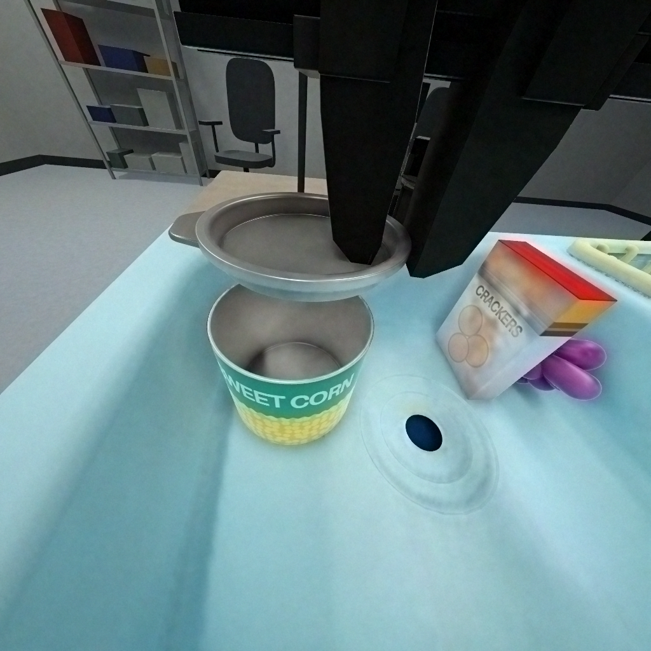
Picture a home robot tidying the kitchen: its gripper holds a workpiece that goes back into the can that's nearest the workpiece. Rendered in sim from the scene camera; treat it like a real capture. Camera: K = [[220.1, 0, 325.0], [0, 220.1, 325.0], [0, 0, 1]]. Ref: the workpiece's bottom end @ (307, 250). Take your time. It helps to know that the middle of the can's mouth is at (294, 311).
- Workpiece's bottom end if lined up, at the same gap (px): (295, 260)
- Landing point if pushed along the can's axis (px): (305, 300)
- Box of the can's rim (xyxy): [210, 270, 370, 379]
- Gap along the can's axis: 21 mm
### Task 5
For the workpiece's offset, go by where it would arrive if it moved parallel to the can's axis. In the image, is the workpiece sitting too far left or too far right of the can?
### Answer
Right
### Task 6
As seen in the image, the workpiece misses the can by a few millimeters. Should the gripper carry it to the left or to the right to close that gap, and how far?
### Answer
To the left, 4 mm
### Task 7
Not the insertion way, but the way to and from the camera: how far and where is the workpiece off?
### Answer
7 mm too far from the camera
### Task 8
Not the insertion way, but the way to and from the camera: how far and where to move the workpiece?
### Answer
7 mm closer to the camera
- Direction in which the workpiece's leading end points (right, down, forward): [-0.09, 0.70, 0.71]
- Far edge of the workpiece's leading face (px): (307, 218)
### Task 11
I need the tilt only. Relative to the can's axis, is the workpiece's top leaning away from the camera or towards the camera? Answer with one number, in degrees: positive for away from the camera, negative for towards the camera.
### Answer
-0.5
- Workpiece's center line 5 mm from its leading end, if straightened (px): (308, 235)
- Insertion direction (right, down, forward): [-0.10, 0.71, 0.70]
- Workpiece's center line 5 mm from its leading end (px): (308, 235)
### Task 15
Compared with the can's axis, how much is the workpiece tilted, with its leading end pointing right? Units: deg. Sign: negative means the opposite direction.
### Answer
0.6
